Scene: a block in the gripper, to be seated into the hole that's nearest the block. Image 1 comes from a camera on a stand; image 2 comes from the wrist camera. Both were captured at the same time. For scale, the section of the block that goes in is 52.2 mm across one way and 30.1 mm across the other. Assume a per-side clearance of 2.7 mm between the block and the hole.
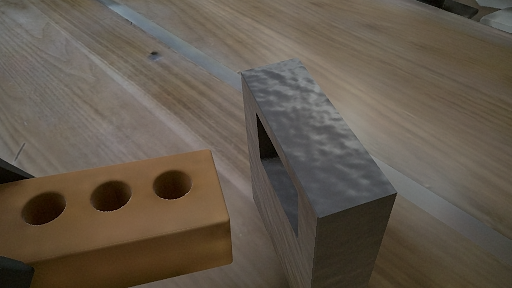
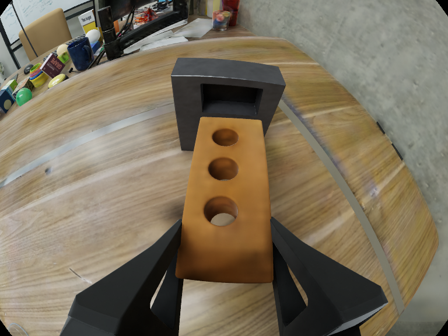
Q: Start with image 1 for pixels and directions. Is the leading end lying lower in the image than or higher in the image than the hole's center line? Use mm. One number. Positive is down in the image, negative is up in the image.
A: 6.0
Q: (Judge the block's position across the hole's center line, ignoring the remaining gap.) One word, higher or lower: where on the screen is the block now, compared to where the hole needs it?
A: lower
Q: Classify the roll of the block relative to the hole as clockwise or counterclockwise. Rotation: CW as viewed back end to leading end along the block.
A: counterclockwise
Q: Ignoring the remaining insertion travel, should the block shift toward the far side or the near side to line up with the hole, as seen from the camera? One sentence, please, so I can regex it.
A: It should shift toward the near side.
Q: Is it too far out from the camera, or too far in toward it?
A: Too far out from the camera, 6.7 mm.
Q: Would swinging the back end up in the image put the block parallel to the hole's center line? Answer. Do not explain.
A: no
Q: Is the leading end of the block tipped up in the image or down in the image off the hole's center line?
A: down
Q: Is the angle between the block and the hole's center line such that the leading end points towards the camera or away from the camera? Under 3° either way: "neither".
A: neither
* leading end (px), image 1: (221, 203)
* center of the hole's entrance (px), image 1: (276, 173)
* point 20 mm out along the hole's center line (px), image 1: (237, 185)
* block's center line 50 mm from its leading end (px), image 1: (117, 223)
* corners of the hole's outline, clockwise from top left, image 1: (255, 111), (299, 196), (298, 240), (259, 157)
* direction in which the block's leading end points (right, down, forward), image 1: [0.97, -0.16, 0.20]
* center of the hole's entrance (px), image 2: (231, 100)
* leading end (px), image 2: (231, 130)
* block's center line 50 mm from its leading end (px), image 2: (229, 180)
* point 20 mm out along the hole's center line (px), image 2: (231, 115)
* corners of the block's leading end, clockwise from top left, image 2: (200, 116), (263, 119), (258, 143), (203, 140)
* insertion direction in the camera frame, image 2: [0.00, -0.87, 0.49]
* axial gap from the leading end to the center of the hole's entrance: 29.5 mm
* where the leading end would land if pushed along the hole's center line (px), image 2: (230, 107)
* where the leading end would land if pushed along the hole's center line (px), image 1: (277, 186)
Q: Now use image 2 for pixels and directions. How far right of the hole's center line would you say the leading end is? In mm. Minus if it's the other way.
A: -0.7
